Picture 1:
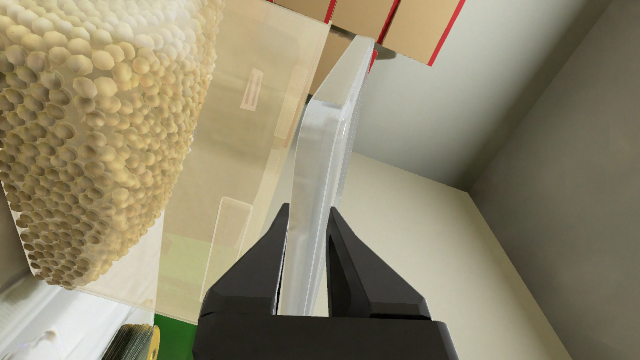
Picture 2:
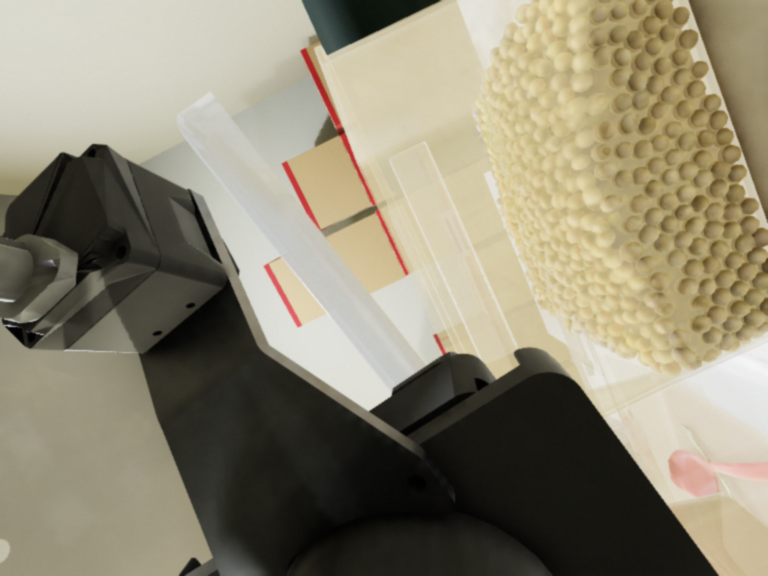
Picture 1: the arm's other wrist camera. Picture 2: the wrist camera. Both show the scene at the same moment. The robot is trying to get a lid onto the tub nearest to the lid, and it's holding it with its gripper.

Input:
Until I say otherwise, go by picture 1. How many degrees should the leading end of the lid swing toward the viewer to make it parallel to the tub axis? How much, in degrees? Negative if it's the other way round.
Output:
+13

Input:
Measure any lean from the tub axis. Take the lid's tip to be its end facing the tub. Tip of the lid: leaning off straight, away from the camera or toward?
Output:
Away

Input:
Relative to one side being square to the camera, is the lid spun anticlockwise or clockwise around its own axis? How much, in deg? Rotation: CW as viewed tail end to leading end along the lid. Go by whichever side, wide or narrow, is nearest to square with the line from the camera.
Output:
33° anticlockwise

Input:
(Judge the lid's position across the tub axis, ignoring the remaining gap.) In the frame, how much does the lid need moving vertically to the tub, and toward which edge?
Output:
2.8 mm, toward the top edge

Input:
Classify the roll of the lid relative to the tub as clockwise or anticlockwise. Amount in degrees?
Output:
1° clockwise

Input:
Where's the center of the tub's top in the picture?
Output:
[285, 159]

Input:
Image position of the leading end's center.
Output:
[322, 175]

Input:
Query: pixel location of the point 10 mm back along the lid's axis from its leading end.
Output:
[333, 178]

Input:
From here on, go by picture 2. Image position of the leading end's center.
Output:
[359, 281]

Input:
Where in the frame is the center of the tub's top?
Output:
[406, 261]

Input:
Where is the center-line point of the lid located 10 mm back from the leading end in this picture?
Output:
[348, 289]

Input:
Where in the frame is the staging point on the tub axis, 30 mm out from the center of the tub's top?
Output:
[370, 278]

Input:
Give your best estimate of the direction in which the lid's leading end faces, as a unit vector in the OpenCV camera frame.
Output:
[0.78, -0.62, 0.04]

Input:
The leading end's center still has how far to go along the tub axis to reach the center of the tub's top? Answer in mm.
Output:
38.9 mm

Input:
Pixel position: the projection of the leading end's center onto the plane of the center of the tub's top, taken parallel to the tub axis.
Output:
[405, 259]

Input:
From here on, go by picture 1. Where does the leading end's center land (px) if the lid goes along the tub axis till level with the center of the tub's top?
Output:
[284, 162]
